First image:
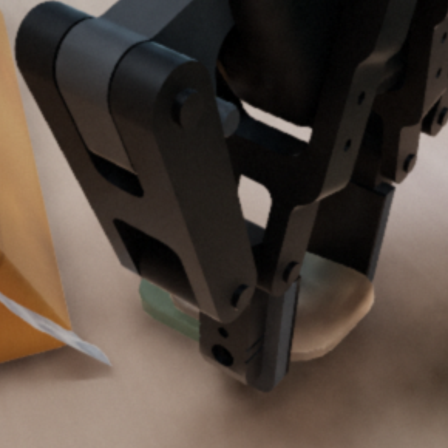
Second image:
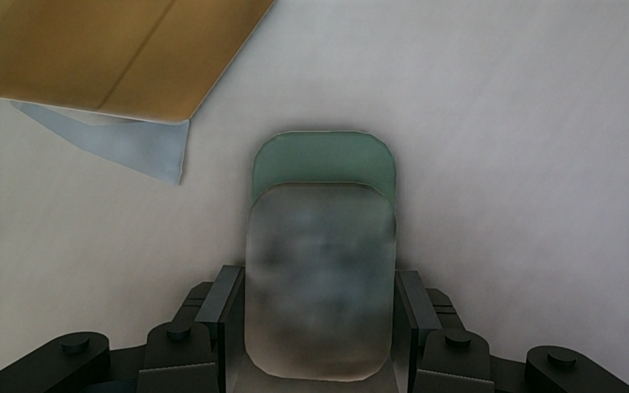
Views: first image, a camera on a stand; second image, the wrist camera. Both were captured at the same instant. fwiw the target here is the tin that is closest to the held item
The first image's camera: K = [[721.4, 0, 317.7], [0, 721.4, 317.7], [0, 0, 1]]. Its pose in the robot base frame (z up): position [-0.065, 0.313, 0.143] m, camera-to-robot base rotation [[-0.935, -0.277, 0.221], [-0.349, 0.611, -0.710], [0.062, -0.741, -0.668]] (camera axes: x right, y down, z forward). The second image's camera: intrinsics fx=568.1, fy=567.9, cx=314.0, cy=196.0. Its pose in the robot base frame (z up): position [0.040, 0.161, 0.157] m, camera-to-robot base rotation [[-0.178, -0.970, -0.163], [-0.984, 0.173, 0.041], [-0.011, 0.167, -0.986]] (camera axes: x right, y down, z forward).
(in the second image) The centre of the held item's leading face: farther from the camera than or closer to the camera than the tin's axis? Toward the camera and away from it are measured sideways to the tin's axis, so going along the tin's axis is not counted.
Farther
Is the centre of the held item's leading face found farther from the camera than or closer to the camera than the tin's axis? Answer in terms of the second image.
Farther
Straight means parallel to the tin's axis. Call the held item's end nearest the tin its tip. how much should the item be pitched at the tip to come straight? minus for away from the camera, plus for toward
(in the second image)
+3°
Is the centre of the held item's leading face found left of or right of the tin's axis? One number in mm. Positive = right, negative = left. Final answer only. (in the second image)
-0.7
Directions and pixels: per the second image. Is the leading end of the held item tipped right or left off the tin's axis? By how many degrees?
Right, 1°
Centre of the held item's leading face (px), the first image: (271, 296)
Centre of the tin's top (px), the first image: (235, 289)
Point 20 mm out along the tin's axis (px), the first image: (234, 233)
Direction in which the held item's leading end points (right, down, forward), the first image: [-0.01, 0.76, 0.65]
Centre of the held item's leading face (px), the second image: (319, 280)
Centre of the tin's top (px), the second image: (322, 230)
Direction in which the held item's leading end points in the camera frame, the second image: [0.02, -0.11, 0.99]
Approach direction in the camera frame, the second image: [0.01, -0.17, 0.99]
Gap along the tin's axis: 4.1 mm
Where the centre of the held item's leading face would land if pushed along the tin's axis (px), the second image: (319, 275)
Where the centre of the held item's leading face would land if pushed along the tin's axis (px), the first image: (270, 307)
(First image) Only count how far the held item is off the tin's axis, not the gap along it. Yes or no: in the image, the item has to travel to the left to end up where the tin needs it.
Yes
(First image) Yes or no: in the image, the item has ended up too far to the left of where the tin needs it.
No
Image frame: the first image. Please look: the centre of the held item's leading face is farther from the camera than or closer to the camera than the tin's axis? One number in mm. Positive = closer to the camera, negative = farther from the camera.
7.8
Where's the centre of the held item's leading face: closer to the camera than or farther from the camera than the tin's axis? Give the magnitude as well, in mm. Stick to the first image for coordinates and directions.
Closer, 7.8 mm
